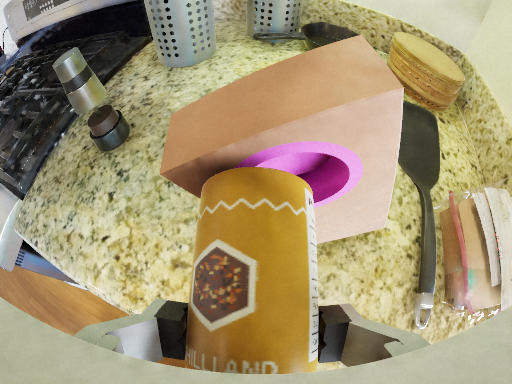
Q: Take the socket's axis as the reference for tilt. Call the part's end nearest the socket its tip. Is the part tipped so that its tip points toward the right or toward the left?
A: Its tip points toward the right.
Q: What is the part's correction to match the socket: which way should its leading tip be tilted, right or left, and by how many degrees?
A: Left, 5 degrees
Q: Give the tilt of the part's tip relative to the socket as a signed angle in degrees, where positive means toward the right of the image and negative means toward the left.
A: +5°
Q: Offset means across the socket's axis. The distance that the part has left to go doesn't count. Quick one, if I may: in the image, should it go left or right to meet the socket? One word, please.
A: right
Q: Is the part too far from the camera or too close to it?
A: Too close to the camera, by 5.4 mm.
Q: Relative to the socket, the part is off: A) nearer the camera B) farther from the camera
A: A
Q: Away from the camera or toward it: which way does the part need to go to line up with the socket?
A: away
